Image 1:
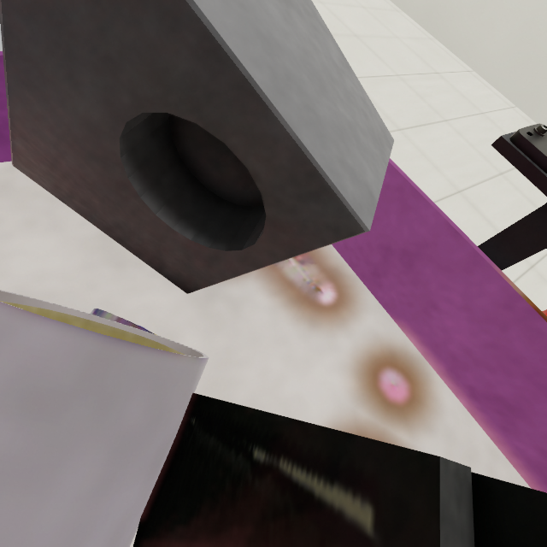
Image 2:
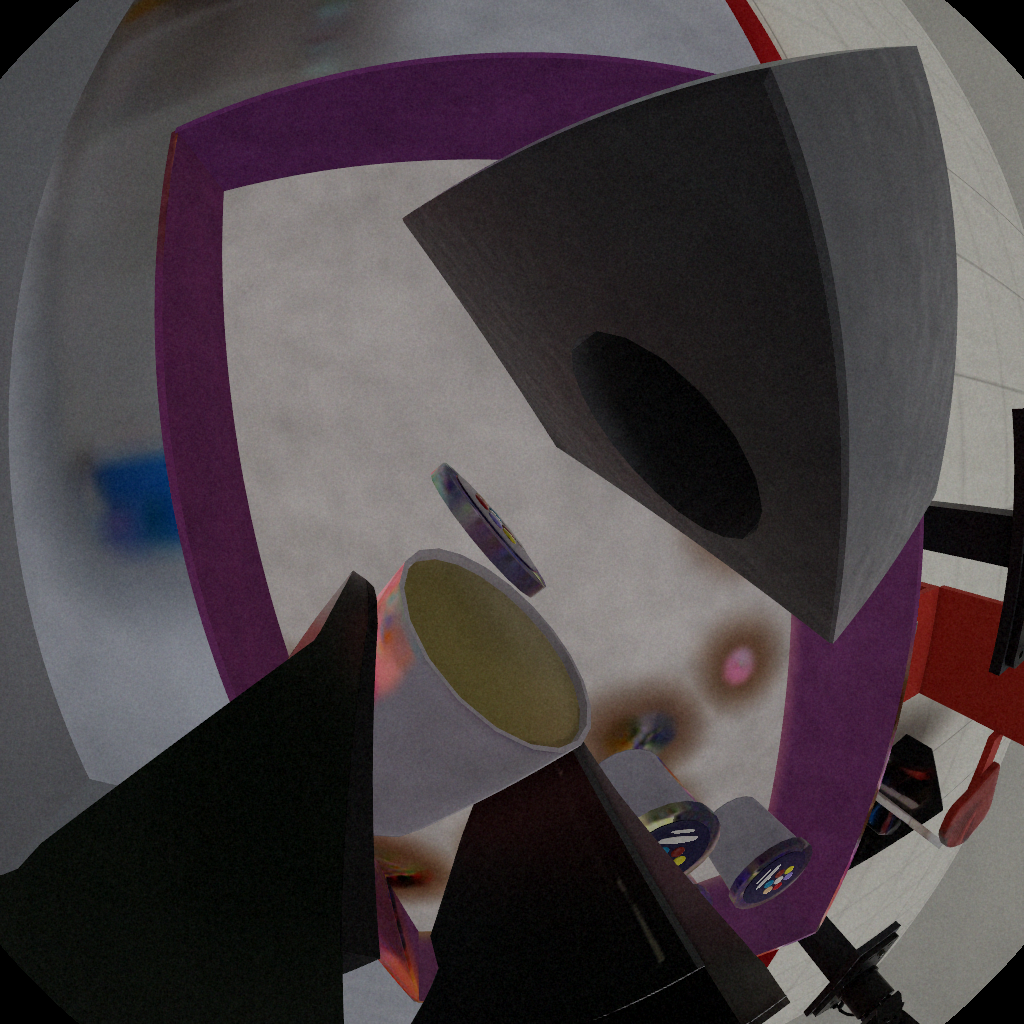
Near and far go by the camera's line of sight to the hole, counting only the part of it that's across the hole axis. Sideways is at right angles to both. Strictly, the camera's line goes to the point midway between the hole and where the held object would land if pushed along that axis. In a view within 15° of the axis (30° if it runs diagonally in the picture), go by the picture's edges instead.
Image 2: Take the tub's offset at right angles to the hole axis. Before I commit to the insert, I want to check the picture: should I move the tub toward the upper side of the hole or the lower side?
Move it toward the upper side in the picture.
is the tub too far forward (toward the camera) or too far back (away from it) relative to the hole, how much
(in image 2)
too far forward, 4.0 mm
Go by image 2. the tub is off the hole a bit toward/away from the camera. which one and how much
toward, 4.0 mm
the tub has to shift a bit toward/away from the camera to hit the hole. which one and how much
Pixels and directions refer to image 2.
away, 4.0 mm
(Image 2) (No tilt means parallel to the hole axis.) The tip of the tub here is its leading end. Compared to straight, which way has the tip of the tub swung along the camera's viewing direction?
Toward the camera
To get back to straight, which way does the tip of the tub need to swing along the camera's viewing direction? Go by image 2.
Away from the camera
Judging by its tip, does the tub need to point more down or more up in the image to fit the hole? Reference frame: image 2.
down
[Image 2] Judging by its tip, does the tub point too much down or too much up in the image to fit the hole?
up
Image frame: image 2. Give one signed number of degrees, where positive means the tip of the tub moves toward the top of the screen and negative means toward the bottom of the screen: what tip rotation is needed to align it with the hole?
-2
